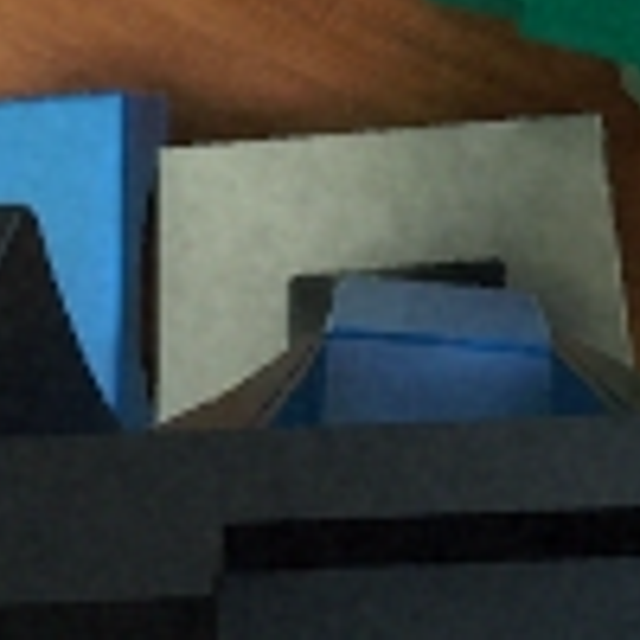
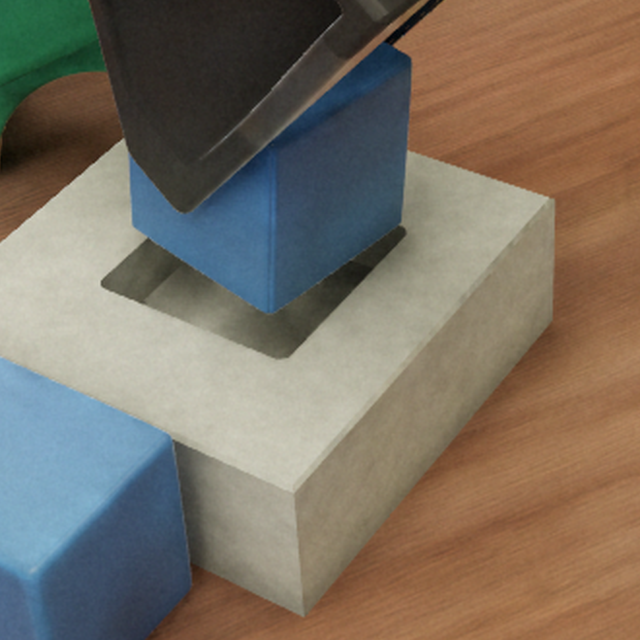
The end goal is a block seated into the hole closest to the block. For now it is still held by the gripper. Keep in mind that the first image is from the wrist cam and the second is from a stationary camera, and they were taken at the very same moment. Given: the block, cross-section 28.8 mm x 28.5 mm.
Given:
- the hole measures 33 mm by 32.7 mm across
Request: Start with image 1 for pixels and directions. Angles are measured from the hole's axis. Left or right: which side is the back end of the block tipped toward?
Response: Right

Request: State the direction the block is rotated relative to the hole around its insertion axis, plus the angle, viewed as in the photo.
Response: clockwise, 9°

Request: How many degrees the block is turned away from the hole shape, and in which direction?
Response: 9° clockwise

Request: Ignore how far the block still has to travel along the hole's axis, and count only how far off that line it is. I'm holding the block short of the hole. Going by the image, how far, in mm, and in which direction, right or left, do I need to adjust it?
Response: 3.9 mm, left

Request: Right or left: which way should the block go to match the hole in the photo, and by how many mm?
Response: Left, 3.9 mm

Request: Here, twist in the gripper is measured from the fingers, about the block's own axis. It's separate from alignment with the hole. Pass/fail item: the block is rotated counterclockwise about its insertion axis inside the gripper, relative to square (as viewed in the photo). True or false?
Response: False

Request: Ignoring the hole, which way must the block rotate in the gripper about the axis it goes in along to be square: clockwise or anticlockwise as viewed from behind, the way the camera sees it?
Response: anticlockwise

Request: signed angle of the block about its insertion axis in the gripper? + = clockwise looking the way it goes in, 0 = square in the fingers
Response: +6°

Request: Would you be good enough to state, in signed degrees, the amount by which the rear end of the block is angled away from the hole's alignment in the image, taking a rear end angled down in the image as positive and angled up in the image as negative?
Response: +5°

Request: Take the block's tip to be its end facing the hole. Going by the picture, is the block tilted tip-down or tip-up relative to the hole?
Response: tip-up
